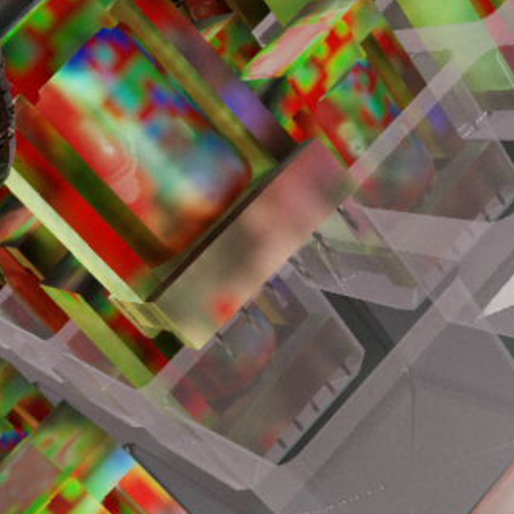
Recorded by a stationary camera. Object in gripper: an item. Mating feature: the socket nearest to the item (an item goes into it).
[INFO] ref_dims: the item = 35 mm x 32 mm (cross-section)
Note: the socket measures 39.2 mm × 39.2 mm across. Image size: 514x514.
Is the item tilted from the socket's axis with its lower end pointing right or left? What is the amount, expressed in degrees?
Right, 4°
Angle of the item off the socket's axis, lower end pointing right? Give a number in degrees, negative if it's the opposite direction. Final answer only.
4
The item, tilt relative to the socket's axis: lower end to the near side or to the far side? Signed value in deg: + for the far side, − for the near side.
-14
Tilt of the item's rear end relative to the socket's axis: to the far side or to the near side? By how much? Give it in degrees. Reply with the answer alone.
Far side, 14°
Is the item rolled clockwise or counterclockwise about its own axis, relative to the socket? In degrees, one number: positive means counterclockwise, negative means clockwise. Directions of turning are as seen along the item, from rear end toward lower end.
-4
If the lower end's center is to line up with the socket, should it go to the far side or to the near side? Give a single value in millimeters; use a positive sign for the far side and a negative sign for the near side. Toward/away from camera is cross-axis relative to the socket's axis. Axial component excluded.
0.0
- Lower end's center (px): [264, 291]
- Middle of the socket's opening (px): [299, 340]
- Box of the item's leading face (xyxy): [181, 227, 362, 359]
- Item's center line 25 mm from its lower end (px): [151, 170]
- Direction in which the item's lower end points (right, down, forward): [0.69, 0.69, 0.22]
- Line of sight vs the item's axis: 77°
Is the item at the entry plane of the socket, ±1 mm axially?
No
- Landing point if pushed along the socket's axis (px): [302, 338]
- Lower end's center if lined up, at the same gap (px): [261, 293]
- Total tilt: 14°
